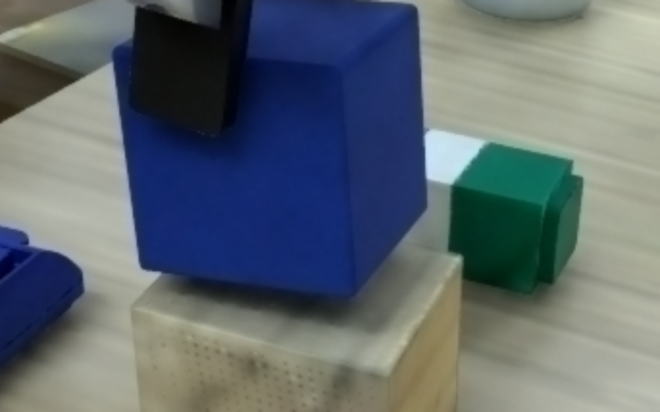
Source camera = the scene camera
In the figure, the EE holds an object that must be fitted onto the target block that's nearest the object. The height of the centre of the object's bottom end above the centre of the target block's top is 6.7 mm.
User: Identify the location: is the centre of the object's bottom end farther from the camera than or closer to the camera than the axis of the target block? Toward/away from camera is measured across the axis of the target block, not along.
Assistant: farther

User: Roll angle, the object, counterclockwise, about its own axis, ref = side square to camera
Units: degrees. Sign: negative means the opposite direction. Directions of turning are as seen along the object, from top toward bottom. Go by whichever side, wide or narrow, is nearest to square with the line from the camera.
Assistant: -28

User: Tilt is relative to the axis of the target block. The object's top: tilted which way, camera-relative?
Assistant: Away from the camera.

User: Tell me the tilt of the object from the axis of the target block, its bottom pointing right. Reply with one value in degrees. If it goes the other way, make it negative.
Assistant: 4

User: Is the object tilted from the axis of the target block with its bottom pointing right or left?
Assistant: right
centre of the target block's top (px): x=305, y=278
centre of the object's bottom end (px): x=290, y=240
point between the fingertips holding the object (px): x=245, y=90
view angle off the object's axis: 66°
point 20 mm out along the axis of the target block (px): x=305, y=203
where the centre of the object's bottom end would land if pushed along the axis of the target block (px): x=290, y=265
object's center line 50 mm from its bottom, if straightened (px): x=291, y=41
